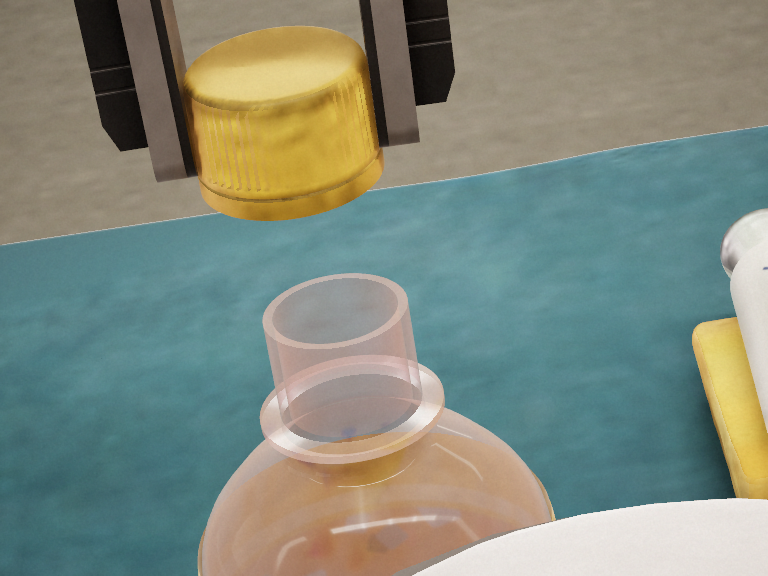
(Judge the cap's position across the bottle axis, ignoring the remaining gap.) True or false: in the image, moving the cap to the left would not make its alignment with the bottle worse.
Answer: False
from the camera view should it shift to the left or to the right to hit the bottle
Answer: to the right
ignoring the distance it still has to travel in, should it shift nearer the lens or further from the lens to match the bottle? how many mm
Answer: further from the lens, 4.6 mm
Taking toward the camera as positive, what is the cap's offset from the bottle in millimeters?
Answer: 4.6 mm
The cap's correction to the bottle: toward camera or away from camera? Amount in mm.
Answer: Away from camera, 4.6 mm.
